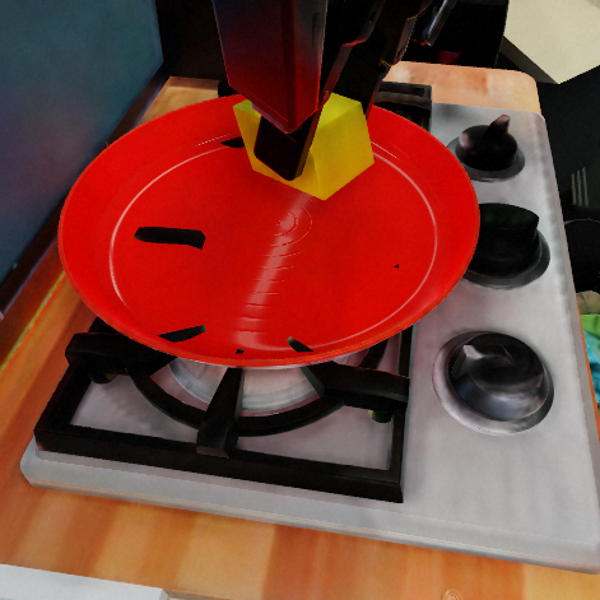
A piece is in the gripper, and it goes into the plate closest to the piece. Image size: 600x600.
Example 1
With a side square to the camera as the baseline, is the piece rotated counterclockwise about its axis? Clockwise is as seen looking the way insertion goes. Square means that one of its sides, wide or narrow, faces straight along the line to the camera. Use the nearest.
no

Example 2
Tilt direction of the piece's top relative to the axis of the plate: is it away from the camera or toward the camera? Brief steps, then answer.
If it were straight, the piece would be seen about 55° from end-on
It's seen about 60° from end-on
Its top leans 60 - 55 = 5° away from the camera, so its leading end points toward the camera
=> away

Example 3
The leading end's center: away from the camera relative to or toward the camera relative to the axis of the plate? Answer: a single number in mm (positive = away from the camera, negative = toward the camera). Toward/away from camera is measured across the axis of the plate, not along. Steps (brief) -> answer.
Leading end at [314, 166], plate at [274, 195]
Gap along the axis ≈ 8.6 mm
Pushed straight in, it lands at [315, 182]
Its miss has a component of 11.9 px away from the camera
Scale that way ≈ 1.37 px/mm
Offset = 11.9 / 1.37 = 8.7 mm
=> 8.7

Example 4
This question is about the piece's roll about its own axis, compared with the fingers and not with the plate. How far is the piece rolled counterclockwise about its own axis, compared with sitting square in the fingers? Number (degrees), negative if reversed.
-1

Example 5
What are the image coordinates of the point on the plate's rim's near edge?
[279, 359]

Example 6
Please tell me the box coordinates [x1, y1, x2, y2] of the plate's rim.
[64, 94, 474, 358]

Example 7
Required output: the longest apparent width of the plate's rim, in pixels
412 px

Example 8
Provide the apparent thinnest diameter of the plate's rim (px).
264 px

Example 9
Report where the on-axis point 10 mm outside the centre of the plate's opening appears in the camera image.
[272, 177]

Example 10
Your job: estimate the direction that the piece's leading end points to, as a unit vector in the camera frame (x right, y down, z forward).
[-0.06, 0.71, 0.70]

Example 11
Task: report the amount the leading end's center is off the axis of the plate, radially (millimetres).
20.6 mm
